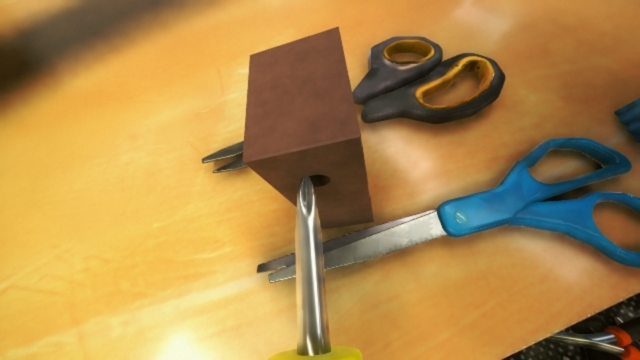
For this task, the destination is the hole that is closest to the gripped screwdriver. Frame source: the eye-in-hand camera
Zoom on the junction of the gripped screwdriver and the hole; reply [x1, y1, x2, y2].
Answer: [200, 120, 370, 290]
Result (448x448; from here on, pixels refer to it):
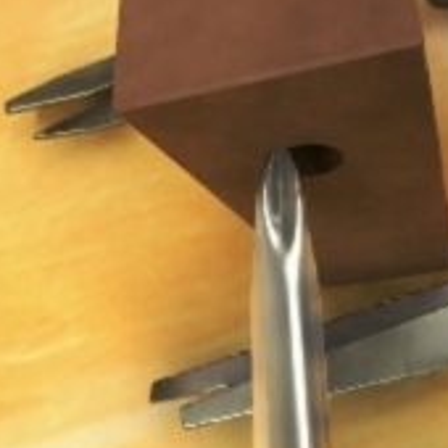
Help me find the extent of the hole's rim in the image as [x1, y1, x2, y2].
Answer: [270, 144, 344, 176]
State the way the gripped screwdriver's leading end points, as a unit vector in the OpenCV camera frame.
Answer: [-0.07, -0.87, 0.49]
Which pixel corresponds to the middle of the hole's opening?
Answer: (307, 161)
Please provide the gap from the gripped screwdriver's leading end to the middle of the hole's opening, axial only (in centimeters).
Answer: 0.1 cm
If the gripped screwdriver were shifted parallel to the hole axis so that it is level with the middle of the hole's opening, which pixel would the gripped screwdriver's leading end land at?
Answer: (278, 147)
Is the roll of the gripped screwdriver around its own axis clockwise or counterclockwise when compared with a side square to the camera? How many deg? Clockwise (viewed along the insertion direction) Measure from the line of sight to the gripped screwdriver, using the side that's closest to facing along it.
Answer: counterclockwise, 2°
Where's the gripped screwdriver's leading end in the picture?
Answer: (279, 155)
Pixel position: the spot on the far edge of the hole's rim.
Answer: (307, 176)
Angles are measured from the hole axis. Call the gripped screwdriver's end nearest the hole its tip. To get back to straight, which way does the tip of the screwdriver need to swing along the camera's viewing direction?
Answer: Toward the camera
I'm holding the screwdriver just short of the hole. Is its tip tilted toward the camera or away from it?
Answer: Away from the camera.
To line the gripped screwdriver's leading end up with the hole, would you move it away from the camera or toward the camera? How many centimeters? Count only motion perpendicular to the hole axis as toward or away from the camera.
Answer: away, 0.4 cm
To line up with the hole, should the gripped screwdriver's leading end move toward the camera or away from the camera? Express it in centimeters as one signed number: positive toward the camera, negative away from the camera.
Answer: -0.4
